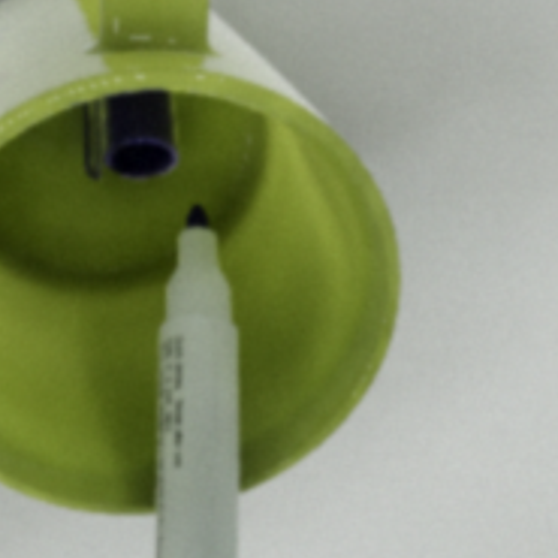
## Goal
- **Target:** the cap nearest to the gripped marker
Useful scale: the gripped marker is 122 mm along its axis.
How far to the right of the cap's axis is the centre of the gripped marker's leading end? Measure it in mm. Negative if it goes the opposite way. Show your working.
Leading end at [197, 204], cap at [141, 160]
Gap along the axis ≈ 11.5 mm
Pushed straight in, it lands at [192, 158]
Its miss has a component of 50.5 px right
Scale that way ≈ 4.87 px/mm
Offset = 50.5 / 4.87 = 10.4 mm
Answer: 10.4

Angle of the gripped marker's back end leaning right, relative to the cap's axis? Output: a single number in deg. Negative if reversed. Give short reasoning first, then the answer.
Leading end at [197, 204]
50 mm back along its center line: [198, 438]
If it were straight, that would be at [216, 439]
The difference has a component of 18.1 px left
At about 5.44 px/mm, that's 18.1 / 5.44 = 3.3 mm
Its back end leans asin(3.3 / 50) = 4° that way, so its leading end points right
Answer: -4
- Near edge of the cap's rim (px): [139, 142]
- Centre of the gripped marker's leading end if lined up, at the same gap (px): [145, 207]
